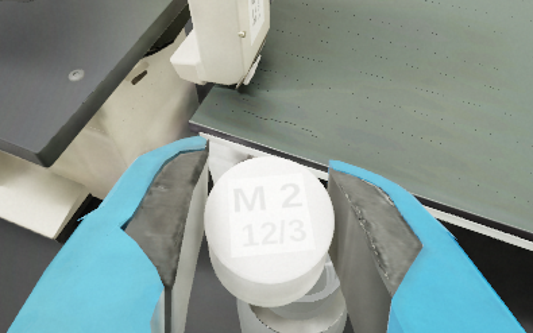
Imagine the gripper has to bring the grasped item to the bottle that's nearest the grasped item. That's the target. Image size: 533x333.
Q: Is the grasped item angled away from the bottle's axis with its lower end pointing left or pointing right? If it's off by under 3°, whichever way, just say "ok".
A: ok
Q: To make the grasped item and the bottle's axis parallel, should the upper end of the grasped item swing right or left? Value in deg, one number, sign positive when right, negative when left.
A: -1
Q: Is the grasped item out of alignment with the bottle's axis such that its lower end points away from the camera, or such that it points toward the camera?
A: away
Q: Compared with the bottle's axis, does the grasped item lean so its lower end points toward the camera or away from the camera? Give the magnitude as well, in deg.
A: away, 3°
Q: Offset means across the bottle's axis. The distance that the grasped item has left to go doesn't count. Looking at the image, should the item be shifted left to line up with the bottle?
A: No
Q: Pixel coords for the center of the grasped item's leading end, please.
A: (267, 242)
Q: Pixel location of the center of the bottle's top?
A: (299, 249)
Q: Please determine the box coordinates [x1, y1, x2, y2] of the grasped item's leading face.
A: [209, 187, 326, 307]
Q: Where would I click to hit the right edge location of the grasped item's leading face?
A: (326, 249)
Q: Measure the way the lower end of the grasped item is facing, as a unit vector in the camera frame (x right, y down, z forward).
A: [0.01, 0.62, 0.78]
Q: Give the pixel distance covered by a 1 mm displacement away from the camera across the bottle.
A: 2.8
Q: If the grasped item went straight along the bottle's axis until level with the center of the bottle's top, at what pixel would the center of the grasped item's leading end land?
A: (267, 246)
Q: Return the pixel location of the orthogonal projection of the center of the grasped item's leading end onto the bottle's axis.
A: (300, 245)
